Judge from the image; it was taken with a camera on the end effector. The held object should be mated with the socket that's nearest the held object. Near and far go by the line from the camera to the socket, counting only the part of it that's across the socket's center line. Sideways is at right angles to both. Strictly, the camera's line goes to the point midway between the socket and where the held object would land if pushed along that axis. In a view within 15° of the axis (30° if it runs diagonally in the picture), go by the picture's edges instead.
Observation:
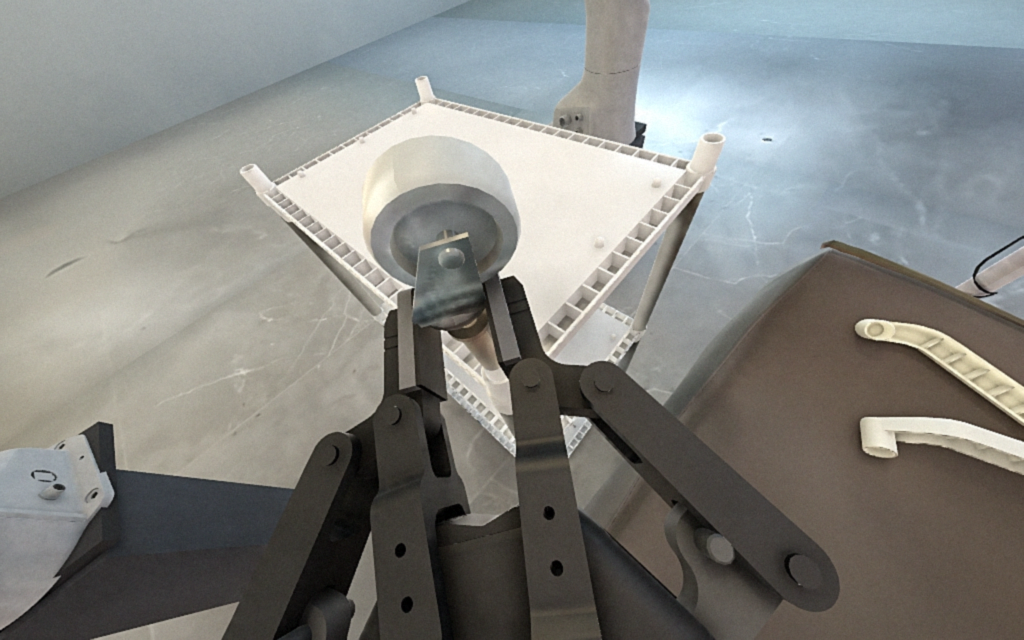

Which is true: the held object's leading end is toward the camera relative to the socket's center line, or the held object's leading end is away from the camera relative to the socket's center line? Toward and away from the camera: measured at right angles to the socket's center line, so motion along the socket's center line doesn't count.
Away
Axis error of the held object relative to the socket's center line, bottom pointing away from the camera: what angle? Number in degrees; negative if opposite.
7
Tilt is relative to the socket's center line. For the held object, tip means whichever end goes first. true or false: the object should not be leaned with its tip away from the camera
true
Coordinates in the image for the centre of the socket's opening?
(498, 368)
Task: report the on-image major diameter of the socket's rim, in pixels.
28 px
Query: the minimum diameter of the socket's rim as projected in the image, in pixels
25 px
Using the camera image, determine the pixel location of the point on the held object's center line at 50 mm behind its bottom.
(471, 320)
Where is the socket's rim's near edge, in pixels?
(503, 379)
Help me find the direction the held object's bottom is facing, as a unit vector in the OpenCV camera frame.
[0.13, 0.45, 0.88]
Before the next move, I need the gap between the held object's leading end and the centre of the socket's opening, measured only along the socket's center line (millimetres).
3.0 mm
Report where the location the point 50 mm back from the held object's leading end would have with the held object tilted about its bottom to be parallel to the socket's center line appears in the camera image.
(471, 308)
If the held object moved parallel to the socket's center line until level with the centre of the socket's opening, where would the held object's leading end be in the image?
(495, 363)
